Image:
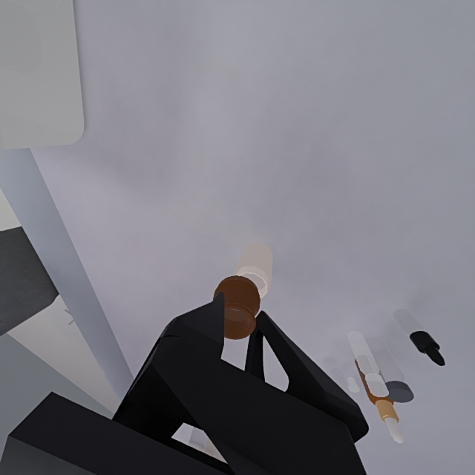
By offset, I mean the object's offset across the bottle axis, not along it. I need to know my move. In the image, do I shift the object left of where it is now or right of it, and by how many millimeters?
Right of it, 10 mm
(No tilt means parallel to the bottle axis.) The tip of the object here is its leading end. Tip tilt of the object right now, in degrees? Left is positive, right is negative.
+6°
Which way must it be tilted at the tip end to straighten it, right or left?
right
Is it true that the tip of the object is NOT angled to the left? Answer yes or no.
no
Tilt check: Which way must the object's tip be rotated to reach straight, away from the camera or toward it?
The tip must be rotated 5° toward the camera.
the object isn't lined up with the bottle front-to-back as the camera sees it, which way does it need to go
back, away from the camera
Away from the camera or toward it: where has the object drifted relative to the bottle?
Toward it
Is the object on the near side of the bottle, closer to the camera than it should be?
Yes
